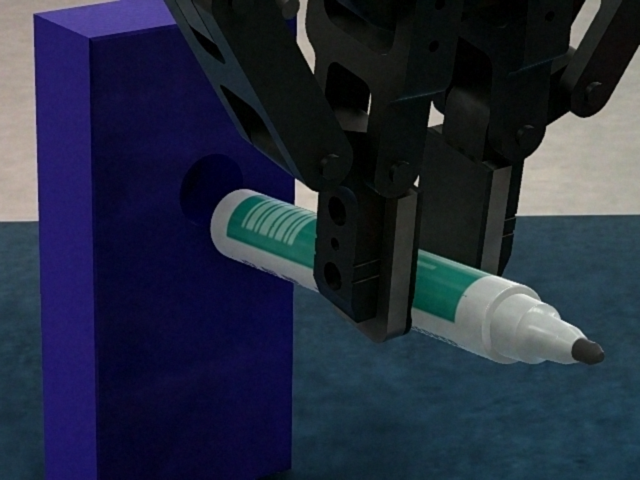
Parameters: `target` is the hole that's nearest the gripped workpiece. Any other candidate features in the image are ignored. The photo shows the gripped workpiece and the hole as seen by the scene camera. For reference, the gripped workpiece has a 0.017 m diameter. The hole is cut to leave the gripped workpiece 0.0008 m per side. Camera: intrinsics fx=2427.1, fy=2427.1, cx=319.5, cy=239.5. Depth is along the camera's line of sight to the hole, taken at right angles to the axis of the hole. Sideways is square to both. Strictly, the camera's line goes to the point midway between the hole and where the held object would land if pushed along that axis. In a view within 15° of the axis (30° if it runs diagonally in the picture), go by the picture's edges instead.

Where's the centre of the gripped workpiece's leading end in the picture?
(239, 223)
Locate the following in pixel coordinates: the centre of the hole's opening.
(211, 190)
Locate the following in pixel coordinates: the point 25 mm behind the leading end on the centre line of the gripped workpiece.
(297, 245)
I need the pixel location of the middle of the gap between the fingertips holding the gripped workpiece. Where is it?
(411, 279)
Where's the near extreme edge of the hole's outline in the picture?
(184, 176)
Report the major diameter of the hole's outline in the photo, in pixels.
76
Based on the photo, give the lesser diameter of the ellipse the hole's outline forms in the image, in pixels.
60
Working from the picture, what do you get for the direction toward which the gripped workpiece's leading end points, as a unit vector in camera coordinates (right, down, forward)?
[-0.57, -0.21, 0.80]
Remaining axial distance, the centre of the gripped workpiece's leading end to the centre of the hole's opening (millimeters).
12.1 mm
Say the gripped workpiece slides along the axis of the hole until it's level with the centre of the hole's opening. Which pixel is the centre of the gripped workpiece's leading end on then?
(212, 209)
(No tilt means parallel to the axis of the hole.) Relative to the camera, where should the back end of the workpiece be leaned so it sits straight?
Away from the camera
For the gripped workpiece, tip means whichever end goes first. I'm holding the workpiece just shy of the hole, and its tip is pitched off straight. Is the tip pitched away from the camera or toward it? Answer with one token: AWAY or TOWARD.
AWAY
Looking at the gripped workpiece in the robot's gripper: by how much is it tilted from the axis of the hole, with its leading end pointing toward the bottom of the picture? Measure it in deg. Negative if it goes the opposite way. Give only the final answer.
+4
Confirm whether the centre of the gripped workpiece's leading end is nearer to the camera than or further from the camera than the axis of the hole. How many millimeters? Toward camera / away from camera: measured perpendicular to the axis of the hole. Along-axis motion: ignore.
2.7 mm further
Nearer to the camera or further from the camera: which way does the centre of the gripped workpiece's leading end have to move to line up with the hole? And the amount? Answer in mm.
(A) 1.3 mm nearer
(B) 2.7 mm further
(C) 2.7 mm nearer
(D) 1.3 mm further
C
